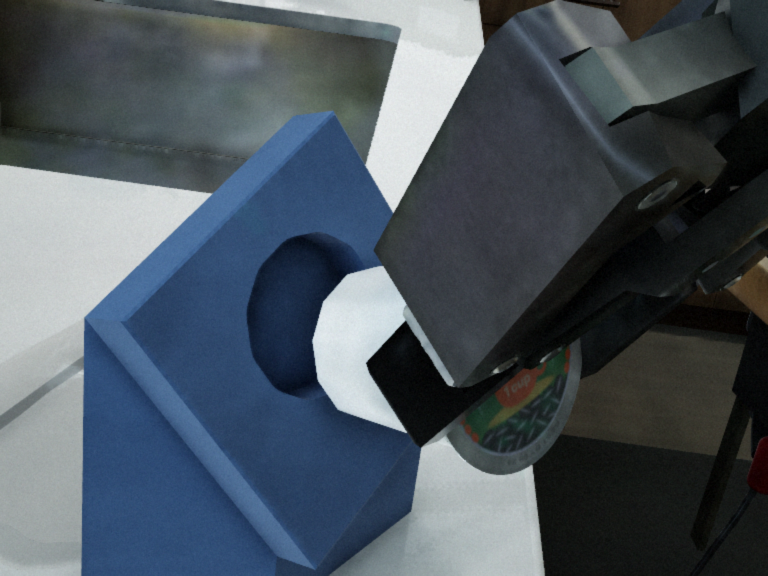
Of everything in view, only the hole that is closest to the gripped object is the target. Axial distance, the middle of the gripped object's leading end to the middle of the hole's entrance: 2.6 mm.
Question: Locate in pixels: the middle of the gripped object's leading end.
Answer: (368, 342)

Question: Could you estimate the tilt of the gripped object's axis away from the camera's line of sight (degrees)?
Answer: 43°

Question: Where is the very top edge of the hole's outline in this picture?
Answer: (323, 232)

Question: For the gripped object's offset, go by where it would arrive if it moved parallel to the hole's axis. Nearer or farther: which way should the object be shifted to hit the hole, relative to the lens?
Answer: Nearer

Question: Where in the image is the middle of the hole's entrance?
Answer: (314, 315)

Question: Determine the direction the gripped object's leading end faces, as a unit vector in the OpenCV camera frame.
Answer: [-0.69, -0.03, 0.72]

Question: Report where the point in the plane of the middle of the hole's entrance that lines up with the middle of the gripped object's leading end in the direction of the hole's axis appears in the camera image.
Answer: (361, 342)
